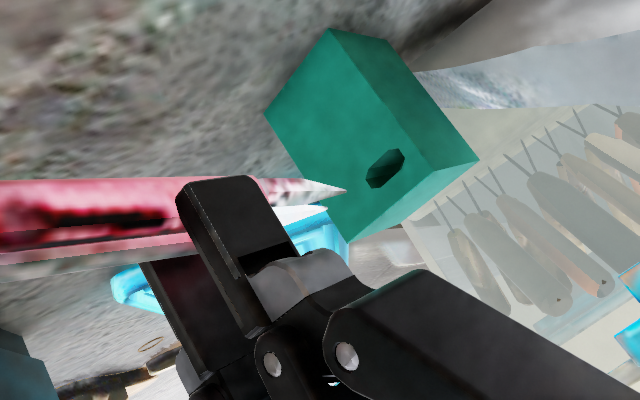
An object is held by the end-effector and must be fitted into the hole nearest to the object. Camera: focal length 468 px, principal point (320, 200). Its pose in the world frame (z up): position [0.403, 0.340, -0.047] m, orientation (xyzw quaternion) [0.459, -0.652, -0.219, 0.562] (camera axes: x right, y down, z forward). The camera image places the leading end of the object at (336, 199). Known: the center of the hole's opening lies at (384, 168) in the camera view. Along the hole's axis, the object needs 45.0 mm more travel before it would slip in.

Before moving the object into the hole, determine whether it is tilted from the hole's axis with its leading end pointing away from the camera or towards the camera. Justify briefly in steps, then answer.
If it were straight, the object would be seen about 38° from end-on
It's seen about 40° from end-on
Its back end leans 40 - 38 = 2° away from the camera, so its leading end points towards the camera
Answer: towards
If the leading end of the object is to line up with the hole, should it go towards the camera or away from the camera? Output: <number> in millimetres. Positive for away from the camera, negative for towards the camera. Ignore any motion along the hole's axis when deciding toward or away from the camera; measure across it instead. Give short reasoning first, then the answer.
Leading end at (336, 199), hole at (384, 168)
Gap along the axis ≈ 45.0 mm
Pushed straight in, it lands at (399, 183)
Its miss has a component of 11.2 px towards the camera
Scale that way ≈ 2.03 px/mm
Offset = 11.2 / 2.03 = 5.5 mm
Answer: 5.5
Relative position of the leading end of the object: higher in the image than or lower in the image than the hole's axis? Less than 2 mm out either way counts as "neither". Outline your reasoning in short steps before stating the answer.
Leading end at (336, 199), hole at (384, 168)
Gap along the axis ≈ 45.0 mm
Pushed straight in, it lands at (399, 183)
Its miss has a component of 17.6 px down in the image
Scale that way ≈ 2.33 px/mm
Offset = 17.6 / 2.33 = 7.6 mm
Answer: lower
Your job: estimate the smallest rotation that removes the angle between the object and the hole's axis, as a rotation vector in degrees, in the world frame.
[5, -4, 1]
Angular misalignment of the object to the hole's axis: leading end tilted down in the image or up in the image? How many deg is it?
down, 6°
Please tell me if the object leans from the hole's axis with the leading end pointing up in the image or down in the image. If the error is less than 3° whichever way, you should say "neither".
down
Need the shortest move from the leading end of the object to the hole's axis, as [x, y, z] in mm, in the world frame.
[-1.2, 1.0, -9.2]
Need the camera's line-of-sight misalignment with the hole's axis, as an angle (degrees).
31°
